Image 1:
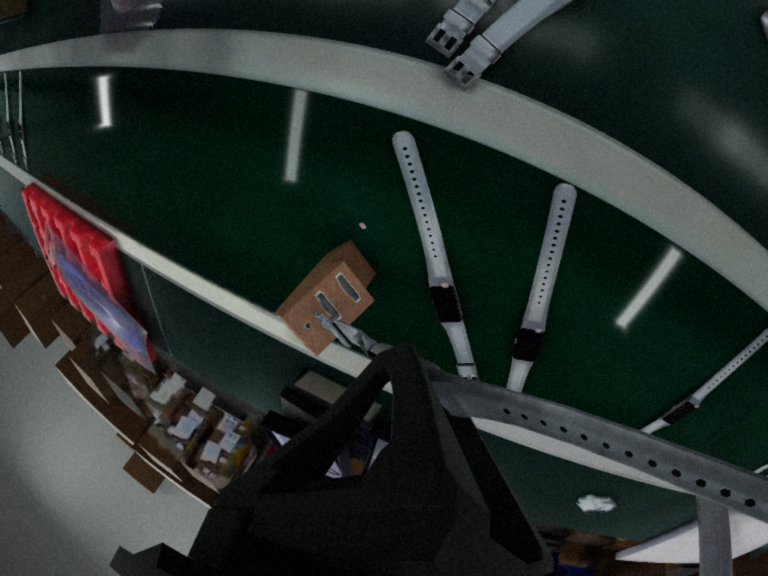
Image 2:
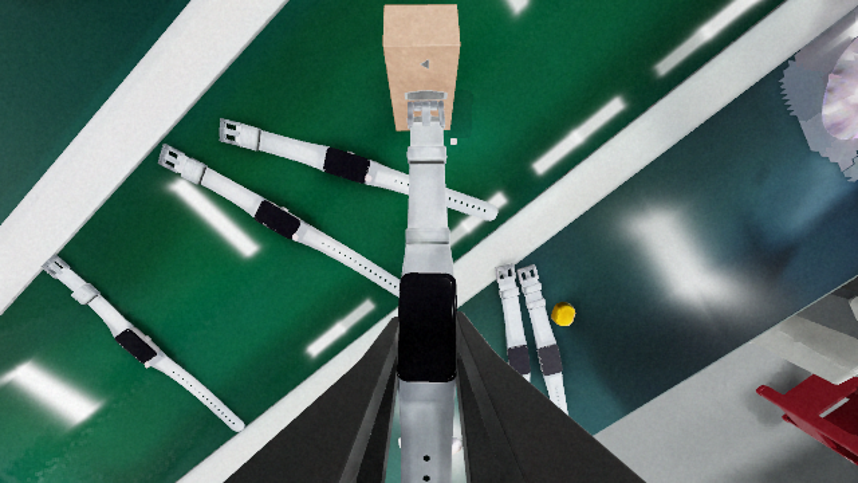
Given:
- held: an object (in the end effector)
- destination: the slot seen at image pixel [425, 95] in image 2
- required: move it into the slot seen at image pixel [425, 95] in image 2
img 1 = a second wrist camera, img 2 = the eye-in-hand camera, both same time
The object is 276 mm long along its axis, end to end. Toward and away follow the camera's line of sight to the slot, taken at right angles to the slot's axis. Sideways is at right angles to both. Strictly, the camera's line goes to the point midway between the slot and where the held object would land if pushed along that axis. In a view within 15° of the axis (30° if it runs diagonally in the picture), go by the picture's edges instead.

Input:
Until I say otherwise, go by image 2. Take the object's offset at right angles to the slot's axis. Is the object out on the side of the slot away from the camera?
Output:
No
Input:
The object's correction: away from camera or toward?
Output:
Away from the camera.
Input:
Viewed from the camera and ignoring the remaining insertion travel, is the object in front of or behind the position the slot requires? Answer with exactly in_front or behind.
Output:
in_front
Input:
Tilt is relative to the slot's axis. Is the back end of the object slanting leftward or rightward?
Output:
It slants leftward.
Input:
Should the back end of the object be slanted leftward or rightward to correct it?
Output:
It should be slanted rightward.
